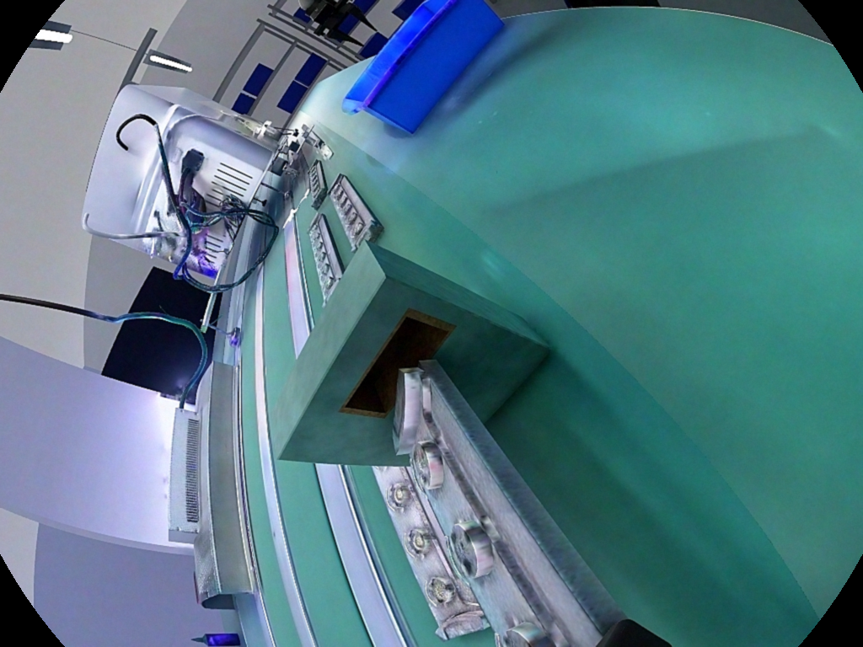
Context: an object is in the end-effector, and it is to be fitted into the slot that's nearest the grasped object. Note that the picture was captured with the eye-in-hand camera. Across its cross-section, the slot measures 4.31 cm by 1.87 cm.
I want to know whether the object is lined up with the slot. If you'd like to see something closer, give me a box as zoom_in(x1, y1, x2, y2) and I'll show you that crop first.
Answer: zoom_in(270, 187, 730, 647)
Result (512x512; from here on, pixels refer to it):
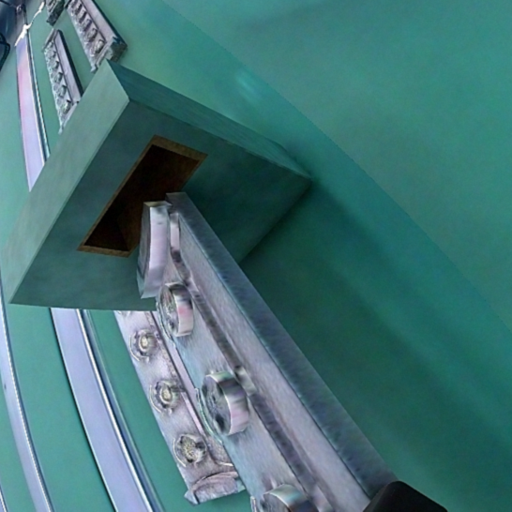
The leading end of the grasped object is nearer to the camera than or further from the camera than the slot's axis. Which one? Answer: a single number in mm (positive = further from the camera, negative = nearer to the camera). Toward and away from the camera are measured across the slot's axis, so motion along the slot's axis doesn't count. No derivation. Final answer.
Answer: 15.0
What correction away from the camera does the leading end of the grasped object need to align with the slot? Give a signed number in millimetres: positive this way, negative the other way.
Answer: -15.0
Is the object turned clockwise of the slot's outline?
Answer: No.
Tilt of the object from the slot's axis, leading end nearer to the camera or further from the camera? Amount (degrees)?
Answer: 13 deg further
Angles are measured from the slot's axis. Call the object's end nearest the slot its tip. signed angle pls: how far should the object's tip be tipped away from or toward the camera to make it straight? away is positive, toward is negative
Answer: -13°
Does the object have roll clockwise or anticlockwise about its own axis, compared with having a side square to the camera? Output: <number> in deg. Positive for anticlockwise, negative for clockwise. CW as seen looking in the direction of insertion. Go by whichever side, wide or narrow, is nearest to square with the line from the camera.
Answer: -26
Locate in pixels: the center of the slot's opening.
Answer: [139, 205]
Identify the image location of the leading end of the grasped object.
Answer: [158, 241]
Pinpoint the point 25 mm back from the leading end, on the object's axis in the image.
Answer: [184, 293]
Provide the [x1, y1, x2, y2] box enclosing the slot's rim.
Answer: [83, 144, 199, 251]
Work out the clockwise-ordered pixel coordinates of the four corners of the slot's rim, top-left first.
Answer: [152, 144], [199, 161], [129, 251], [83, 245]
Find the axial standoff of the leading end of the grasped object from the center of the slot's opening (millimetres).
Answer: 5.5
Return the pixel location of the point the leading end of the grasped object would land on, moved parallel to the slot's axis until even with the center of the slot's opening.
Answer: [152, 229]
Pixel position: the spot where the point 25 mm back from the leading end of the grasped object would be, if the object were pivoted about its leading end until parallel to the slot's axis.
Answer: [188, 302]
